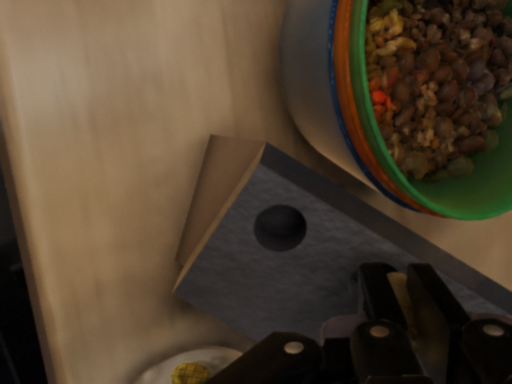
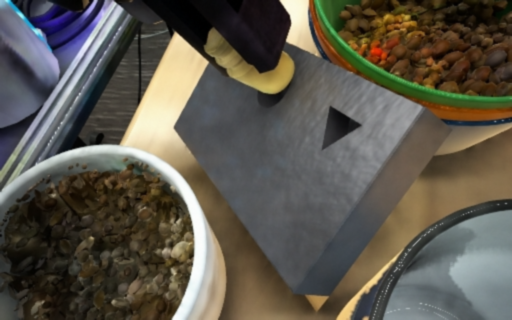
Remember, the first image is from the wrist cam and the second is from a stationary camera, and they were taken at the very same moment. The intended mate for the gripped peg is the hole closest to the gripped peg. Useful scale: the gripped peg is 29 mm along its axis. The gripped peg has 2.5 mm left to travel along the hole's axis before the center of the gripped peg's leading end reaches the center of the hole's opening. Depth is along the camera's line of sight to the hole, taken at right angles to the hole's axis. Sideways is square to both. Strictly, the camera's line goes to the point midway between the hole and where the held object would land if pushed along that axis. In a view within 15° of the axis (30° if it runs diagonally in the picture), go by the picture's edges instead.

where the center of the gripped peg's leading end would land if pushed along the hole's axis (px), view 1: (392, 282)
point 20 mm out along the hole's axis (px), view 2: (230, 59)
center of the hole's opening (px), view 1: (374, 284)
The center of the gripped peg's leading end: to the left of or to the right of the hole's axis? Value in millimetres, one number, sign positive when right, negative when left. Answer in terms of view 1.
5.5
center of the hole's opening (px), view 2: (274, 85)
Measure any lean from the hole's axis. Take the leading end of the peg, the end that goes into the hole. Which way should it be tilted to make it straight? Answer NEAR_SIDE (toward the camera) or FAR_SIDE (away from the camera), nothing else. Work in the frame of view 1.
FAR_SIDE
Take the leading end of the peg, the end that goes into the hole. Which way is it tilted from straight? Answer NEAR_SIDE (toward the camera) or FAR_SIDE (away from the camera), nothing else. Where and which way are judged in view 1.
NEAR_SIDE
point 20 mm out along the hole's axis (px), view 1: (377, 326)
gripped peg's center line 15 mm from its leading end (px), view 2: (248, 57)
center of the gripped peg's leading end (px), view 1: (393, 287)
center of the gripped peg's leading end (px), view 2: (280, 76)
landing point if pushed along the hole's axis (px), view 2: (285, 79)
